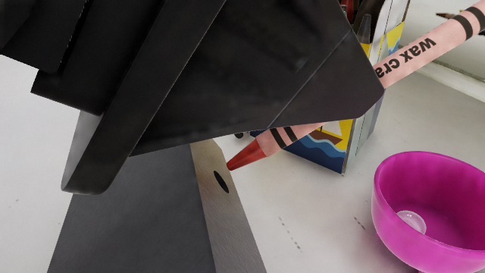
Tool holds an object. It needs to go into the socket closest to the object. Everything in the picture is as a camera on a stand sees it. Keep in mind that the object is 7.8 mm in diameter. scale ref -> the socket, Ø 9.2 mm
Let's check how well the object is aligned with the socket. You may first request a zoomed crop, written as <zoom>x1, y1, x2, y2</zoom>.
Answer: <zoom>170, 90, 300, 220</zoom>
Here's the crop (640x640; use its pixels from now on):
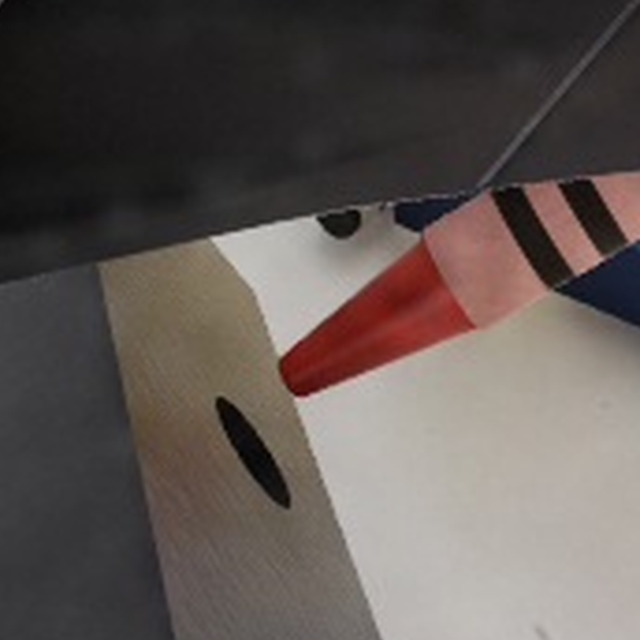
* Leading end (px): (287, 380)
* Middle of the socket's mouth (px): (253, 452)
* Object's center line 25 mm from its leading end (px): (606, 188)
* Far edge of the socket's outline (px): (264, 443)
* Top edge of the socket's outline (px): (217, 396)
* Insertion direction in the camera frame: [-0.83, 0.56, 0.08]
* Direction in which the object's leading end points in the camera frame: [-0.84, 0.52, 0.16]
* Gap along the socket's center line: 5 mm
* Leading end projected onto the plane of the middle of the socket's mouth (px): (224, 422)
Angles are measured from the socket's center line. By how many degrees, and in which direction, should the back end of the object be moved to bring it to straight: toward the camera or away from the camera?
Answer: 5°, away from the camera
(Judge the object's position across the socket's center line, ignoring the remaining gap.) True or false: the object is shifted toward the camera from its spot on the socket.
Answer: True
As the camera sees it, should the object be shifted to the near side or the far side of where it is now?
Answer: the far side
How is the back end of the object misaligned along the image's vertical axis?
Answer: Tilted down
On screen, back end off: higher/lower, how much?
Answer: Lower, 3°
